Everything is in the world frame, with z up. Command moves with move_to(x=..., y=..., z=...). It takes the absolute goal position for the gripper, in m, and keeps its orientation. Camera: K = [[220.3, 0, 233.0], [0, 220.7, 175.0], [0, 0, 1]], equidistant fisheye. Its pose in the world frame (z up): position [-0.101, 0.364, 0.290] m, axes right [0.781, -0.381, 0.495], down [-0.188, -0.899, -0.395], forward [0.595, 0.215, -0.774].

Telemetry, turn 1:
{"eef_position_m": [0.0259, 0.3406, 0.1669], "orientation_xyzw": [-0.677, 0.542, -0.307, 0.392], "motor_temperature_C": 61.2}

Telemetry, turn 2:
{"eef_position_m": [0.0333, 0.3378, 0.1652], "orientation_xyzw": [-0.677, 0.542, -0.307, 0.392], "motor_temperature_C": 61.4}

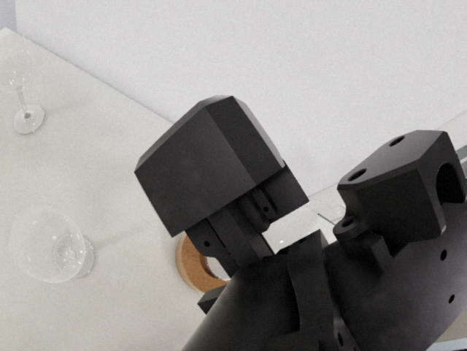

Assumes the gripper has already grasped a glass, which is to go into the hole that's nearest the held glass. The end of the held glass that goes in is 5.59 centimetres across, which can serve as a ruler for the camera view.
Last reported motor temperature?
61.4 C
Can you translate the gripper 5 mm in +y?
move_to(x=0.0333, y=0.3428, z=0.1652)
